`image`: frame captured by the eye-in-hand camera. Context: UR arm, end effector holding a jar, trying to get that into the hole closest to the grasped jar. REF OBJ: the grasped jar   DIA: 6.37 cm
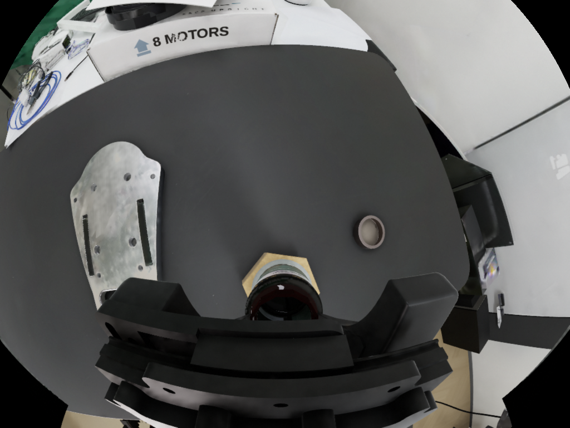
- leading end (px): (283, 289)
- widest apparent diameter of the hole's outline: 52 px
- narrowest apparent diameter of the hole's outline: 50 px
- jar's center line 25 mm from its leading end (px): (283, 295)
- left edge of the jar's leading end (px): (258, 289)
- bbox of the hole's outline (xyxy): [256, 264, 307, 314]
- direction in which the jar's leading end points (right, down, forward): [-0.01, 0.12, 0.99]
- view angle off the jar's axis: 13°
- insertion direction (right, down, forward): [-0.21, 0.18, 0.96]
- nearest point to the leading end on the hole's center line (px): (286, 292)
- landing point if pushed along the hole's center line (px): (279, 287)
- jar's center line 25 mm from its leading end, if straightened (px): (287, 293)
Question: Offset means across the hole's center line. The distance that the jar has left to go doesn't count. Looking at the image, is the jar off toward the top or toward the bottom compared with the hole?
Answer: It's off toward the top of the image.
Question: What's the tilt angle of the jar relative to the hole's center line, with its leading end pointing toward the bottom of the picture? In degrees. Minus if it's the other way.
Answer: -4
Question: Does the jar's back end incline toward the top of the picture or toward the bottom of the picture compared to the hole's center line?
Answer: down
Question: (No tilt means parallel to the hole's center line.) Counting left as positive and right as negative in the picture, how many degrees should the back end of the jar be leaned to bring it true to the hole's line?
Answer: -11°
